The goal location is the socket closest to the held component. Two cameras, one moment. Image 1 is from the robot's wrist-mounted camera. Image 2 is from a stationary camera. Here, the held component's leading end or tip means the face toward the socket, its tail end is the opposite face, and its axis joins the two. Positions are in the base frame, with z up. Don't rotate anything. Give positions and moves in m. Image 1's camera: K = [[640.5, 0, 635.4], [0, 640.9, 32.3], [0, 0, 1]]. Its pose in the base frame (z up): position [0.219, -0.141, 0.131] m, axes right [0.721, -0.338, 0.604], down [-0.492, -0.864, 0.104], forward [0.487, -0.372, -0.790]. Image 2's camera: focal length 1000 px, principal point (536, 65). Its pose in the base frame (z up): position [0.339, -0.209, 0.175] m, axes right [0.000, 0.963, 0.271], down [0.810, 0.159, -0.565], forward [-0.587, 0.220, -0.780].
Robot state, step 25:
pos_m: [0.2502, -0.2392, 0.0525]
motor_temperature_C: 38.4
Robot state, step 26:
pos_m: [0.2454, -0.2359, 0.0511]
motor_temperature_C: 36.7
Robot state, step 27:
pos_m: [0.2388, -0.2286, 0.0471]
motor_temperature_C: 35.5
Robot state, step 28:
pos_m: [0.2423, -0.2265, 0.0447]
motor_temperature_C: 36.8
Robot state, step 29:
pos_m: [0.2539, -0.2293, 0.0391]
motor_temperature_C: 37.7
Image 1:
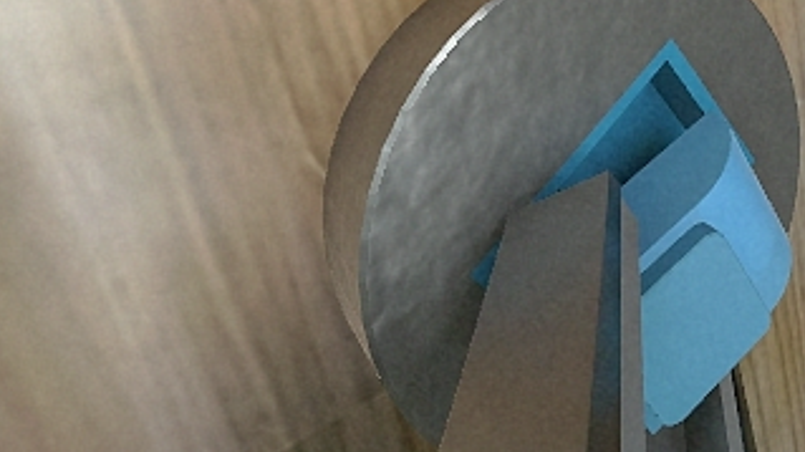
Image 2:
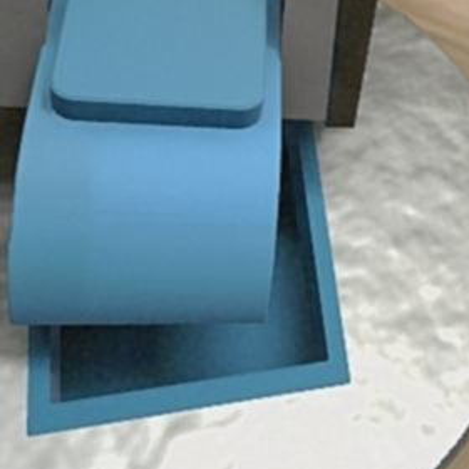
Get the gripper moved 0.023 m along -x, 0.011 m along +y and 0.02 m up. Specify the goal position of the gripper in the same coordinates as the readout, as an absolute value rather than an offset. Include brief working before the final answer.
Now at [0.2539, -0.2293, 0.0391]
Move by [-0.0230, 0.0110, 0.0200]
x: 0.2539 - 0.0230 = 0.2309
y: -0.2293 + 0.0110 = -0.2183
z: 0.0391 + 0.0200 = 0.0591
Answer: [0.2309, -0.2183, 0.0591]
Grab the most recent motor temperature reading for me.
37.7 C
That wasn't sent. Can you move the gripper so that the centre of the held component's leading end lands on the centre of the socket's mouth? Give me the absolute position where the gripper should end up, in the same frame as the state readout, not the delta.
[0.2549, -0.2252, 0.0320]
